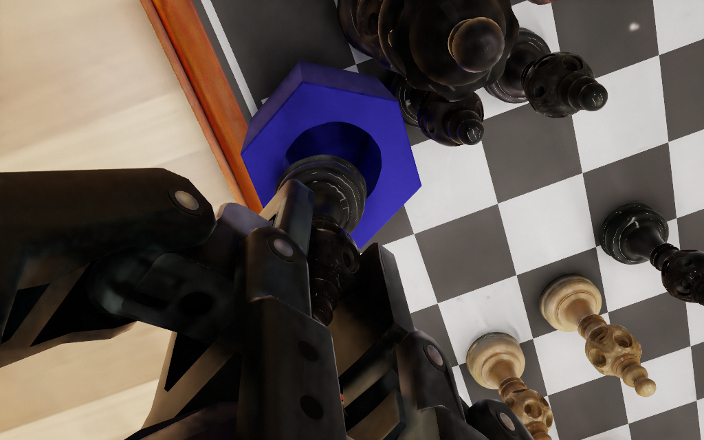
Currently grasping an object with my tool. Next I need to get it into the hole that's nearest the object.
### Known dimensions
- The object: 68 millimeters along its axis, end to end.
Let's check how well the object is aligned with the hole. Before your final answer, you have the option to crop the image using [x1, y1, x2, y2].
[150, 100, 470, 420]
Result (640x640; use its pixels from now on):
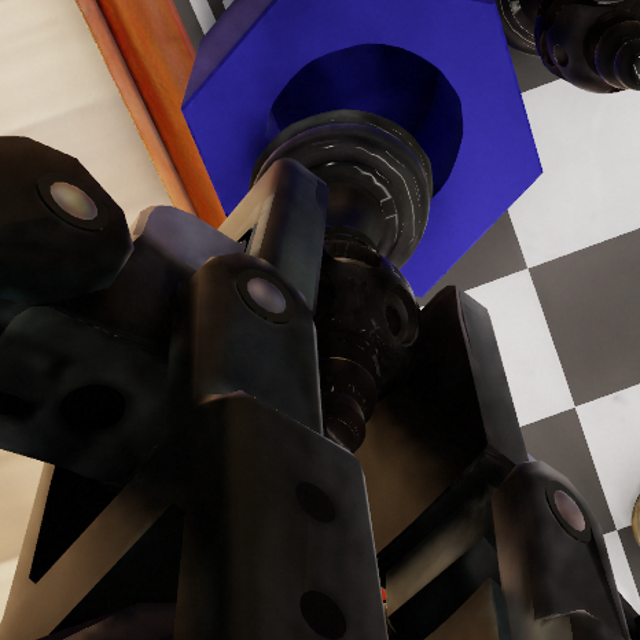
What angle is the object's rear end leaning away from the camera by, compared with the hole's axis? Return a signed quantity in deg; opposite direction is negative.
0
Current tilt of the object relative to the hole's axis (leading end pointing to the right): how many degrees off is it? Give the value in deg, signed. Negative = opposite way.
4
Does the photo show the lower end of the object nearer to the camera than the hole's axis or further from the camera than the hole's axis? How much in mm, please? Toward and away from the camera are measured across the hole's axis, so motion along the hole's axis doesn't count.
Further, 6.6 mm
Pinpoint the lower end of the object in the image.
[343, 196]
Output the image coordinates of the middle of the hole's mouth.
[367, 142]
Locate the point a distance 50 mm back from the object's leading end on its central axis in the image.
[336, 350]
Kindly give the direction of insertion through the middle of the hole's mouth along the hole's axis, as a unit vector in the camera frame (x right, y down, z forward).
[-0.10, -0.39, 0.91]
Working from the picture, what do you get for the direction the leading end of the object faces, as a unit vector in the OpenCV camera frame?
[-0.03, -0.41, 0.91]
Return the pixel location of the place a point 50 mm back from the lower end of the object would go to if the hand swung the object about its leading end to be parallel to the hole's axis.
[365, 344]
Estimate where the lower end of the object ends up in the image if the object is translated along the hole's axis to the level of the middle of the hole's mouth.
[342, 186]
